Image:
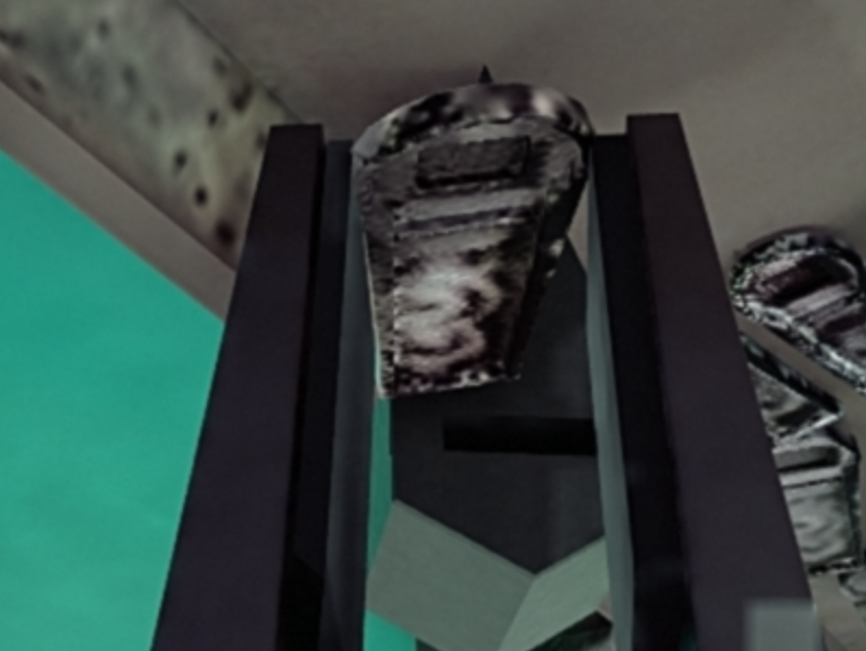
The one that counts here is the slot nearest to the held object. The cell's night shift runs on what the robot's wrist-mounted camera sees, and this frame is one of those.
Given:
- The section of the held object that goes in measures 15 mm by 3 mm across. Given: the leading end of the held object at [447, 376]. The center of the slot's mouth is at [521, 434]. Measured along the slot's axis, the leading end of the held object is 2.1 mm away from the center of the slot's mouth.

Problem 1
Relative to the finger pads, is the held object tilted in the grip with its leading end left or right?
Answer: Left
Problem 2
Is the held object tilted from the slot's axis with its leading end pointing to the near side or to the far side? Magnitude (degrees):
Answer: Far side, 13°
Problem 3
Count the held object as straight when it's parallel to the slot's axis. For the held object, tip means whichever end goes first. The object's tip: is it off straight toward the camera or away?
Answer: Away, by 13°.
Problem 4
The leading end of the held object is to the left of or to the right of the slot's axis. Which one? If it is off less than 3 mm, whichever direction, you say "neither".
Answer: Left
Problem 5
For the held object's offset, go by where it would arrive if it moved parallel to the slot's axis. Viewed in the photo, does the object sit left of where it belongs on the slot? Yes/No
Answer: Yes
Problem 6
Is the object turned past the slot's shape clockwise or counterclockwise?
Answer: counterclockwise
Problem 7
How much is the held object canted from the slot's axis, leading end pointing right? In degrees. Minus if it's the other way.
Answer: +4
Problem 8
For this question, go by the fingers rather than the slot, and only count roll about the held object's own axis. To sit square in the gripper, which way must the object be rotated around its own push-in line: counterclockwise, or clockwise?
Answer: It must be rotated clockwise, by 9 degrees.
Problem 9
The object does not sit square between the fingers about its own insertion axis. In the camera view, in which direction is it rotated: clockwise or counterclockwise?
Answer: Counterclockwise
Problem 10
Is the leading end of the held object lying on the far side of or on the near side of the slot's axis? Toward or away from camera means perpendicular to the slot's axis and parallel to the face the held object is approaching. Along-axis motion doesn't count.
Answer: Far side
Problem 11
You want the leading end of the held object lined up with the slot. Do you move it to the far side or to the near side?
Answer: Near side
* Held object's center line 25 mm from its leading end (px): [459, 275]
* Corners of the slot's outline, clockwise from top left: [441, 412], [595, 419], [600, 456], [443, 450]
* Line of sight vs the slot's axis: 32°
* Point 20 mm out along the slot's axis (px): [566, 328]
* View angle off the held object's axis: 21°
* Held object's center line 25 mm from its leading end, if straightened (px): [497, 232]
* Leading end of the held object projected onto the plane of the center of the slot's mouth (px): [443, 387]
